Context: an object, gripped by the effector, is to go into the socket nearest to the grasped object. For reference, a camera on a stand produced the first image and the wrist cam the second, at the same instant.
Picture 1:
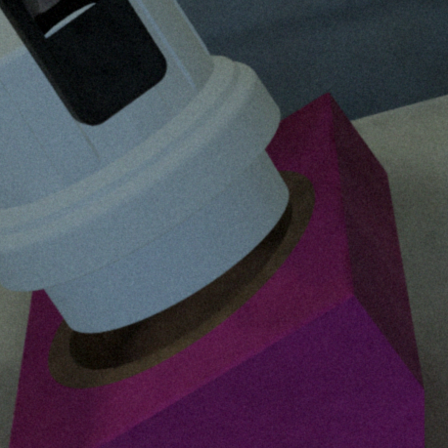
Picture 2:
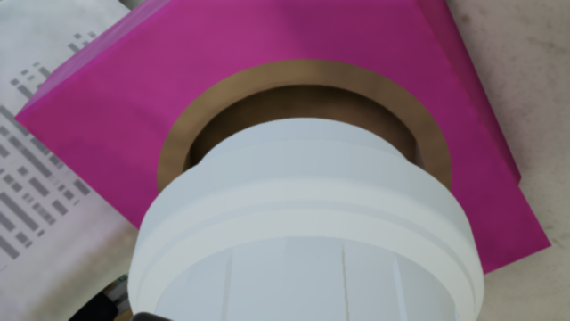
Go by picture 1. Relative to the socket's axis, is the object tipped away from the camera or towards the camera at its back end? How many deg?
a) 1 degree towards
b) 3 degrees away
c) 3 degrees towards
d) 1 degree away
b

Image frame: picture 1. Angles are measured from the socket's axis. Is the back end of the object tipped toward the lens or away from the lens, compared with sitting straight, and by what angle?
Away from the lens, 3°

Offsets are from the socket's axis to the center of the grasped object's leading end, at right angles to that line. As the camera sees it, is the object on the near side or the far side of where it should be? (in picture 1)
the far side

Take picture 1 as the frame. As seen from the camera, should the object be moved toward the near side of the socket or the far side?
near

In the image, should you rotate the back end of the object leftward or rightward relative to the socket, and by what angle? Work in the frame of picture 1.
Leftward, 5°

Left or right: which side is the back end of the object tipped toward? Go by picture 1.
Right
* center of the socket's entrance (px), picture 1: [179, 276]
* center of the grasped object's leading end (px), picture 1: [177, 255]
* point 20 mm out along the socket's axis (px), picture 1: [127, 209]
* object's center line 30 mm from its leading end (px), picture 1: [107, 145]
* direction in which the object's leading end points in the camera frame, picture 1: [0.51, 0.81, 0.28]
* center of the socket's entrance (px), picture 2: [303, 194]
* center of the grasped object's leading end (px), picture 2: [303, 213]
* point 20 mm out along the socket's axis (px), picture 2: [306, 251]
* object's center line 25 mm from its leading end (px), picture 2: [304, 299]
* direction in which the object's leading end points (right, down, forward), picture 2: [0.02, -0.64, 0.77]
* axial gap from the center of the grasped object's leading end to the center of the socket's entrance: 3.6 mm
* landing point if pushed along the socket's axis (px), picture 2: [302, 204]
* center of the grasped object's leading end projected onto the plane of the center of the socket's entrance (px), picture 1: [186, 267]
